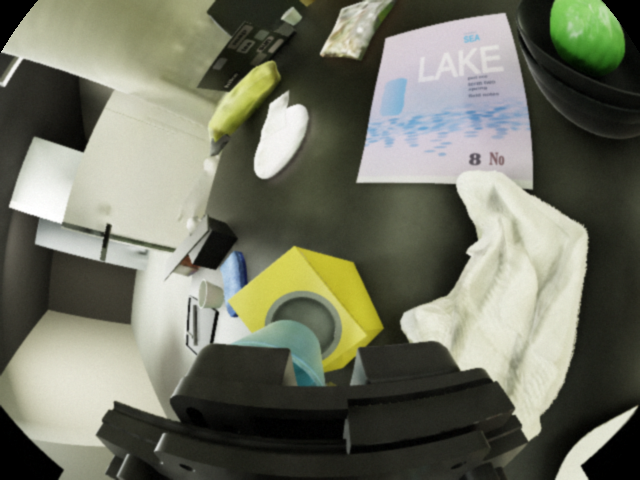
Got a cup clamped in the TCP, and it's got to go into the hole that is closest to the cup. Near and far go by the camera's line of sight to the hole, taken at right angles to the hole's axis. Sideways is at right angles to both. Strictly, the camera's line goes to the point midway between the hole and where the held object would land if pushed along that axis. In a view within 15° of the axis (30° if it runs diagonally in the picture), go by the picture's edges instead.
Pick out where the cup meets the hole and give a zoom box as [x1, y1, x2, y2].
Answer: [220, 260, 380, 420]
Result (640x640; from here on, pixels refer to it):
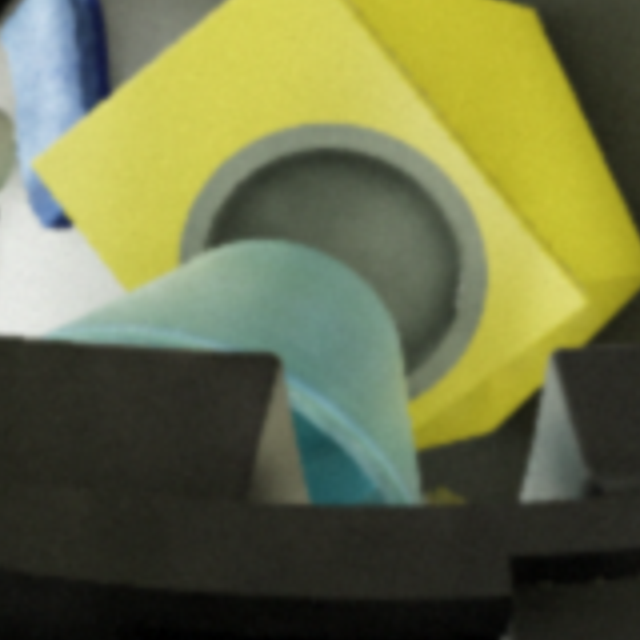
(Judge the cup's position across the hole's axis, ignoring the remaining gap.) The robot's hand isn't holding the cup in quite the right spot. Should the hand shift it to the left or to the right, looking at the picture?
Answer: It should shift it to the right.
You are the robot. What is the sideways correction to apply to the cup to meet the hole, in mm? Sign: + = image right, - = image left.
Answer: +2.4 mm
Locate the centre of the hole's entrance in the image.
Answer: (330, 276)
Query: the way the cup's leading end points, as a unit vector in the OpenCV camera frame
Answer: [0.10, 0.00, 1.00]
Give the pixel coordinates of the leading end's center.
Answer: (275, 356)
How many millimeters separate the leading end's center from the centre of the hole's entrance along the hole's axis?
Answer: Hard to tell at this size: roughly 0 to 21 mm. A closer look would settle it.
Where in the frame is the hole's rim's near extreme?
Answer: (389, 162)
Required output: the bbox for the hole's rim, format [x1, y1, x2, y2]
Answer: [202, 149, 461, 396]
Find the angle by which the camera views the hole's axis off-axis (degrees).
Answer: 16 degrees
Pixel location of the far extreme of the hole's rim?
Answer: (274, 382)
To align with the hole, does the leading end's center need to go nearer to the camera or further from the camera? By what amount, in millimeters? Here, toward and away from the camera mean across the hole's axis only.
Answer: Nearer, 18.6 mm
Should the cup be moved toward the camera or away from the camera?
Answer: toward the camera
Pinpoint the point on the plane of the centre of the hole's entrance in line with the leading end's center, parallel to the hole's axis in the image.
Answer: (284, 339)
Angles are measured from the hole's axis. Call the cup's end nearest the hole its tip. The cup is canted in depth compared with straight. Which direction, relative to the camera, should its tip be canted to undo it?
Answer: Away from the camera
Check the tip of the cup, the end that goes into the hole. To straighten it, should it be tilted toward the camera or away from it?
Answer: Away from it
